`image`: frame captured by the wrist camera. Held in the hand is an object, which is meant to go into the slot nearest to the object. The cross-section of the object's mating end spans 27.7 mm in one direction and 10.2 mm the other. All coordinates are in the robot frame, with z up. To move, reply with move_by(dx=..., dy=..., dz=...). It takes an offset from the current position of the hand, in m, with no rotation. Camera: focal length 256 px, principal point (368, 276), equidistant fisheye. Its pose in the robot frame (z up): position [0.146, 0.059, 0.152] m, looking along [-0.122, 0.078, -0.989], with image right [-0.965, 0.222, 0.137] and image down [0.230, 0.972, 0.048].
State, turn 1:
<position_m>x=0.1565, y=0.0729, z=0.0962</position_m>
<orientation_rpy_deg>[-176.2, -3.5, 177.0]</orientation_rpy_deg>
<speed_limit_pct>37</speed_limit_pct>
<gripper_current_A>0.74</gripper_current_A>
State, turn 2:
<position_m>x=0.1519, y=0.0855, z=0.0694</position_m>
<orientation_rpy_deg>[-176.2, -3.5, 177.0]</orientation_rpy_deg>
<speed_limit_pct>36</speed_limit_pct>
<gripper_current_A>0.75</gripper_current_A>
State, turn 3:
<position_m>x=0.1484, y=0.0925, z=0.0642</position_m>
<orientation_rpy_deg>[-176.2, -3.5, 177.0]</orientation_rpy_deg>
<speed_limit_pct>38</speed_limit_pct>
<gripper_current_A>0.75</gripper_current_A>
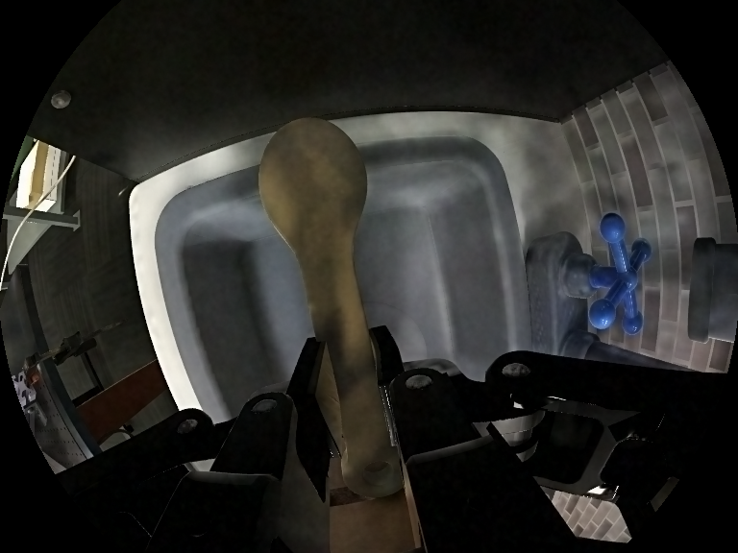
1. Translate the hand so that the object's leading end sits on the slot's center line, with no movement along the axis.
move_by(dx=0.0149, dy=0.0000, dz=-0.0034)

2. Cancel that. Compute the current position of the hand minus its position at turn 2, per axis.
x=-0.0035, y=0.0070, z=-0.0052
